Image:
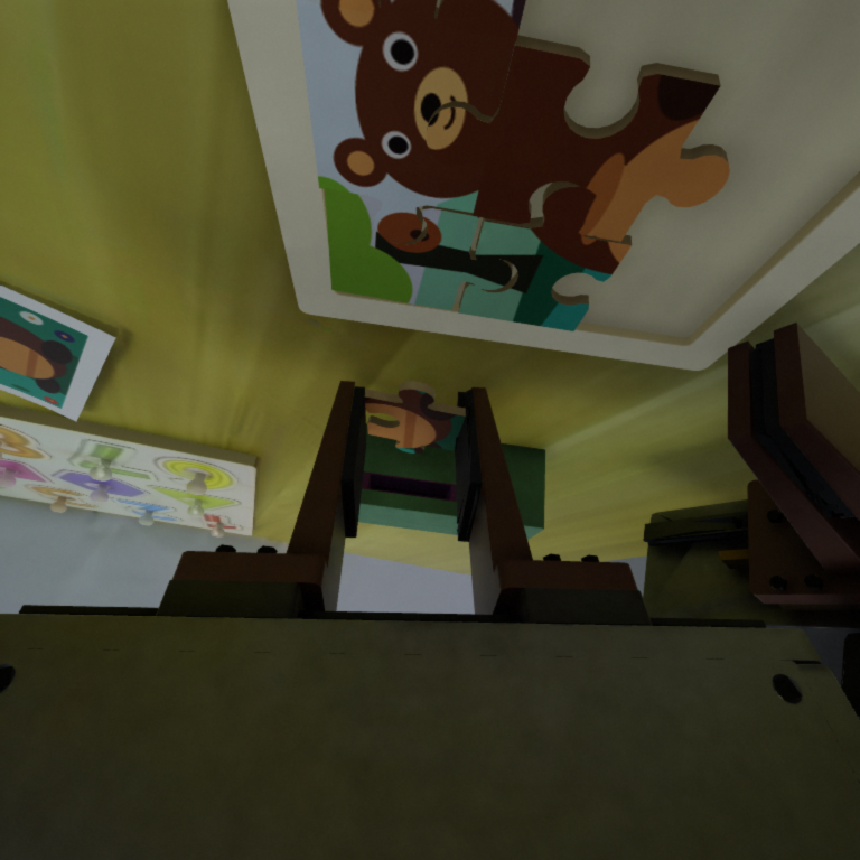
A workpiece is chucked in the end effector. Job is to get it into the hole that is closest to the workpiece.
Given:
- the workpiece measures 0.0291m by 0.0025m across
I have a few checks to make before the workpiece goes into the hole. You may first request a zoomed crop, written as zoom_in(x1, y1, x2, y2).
zoom_in(320, 340, 490, 510)
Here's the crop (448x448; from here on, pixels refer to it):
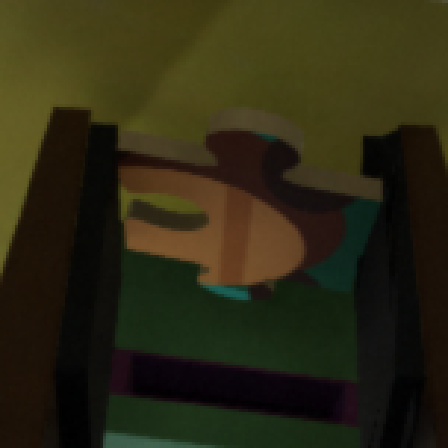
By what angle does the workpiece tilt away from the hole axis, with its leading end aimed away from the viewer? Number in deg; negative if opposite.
1.3
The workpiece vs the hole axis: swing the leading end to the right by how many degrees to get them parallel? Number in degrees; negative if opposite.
-1.0
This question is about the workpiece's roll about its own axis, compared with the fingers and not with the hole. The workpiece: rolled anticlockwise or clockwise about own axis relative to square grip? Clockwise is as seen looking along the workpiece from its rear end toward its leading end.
clockwise
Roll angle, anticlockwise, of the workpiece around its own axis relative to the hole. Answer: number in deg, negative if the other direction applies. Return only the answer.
-3.5
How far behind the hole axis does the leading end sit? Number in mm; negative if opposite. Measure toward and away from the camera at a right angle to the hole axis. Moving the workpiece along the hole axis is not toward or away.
7
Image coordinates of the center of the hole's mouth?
[236, 387]
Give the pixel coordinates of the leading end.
[236, 289]
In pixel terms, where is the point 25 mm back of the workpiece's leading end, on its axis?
[244, 217]
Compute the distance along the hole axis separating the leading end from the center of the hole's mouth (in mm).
21
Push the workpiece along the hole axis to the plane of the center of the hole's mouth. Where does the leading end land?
[227, 338]
